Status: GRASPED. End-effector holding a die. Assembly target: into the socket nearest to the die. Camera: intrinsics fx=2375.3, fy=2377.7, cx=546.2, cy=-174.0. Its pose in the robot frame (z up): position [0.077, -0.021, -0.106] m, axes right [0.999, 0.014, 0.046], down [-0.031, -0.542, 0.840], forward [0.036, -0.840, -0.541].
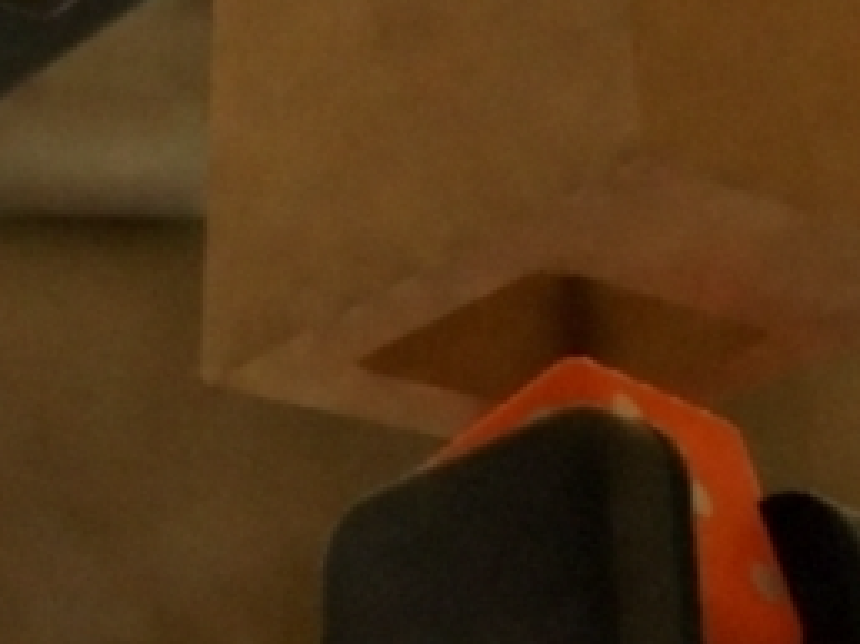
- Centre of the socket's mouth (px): (563, 349)
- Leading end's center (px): (564, 451)
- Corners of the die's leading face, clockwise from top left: (379, 485), (570, 339), (743, 417), (558, 551)
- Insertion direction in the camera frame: [-0.05, -0.84, 0.54]
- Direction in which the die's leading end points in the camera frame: [-0.23, -0.66, 0.72]
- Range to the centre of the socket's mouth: 13.8 cm
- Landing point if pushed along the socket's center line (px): (560, 381)
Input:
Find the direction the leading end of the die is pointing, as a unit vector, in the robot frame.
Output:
[-0.18, -0.25, -0.95]
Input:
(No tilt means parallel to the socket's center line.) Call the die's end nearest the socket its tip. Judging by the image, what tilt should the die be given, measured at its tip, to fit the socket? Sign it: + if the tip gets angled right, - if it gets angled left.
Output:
11°
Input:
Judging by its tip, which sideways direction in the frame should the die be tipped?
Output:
Right
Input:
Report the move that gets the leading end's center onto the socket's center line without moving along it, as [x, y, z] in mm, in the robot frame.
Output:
[0.1, 5.3, 0.0]
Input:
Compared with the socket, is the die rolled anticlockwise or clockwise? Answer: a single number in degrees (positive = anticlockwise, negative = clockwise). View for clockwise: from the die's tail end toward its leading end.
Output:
-8
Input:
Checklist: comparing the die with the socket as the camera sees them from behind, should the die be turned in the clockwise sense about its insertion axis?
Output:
No
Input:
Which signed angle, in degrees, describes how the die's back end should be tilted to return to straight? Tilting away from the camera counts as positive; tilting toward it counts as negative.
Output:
+14°
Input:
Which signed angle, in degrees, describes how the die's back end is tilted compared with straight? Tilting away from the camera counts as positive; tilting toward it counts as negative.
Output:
-14°
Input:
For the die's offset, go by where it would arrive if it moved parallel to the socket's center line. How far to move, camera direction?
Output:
5 mm toward the camera.
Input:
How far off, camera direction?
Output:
5 mm too far from the camera.
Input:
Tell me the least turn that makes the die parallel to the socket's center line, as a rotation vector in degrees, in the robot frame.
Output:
[14, -10, 0]
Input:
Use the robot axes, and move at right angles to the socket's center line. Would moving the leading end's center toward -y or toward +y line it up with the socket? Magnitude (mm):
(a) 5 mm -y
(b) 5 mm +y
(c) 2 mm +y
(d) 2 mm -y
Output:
b
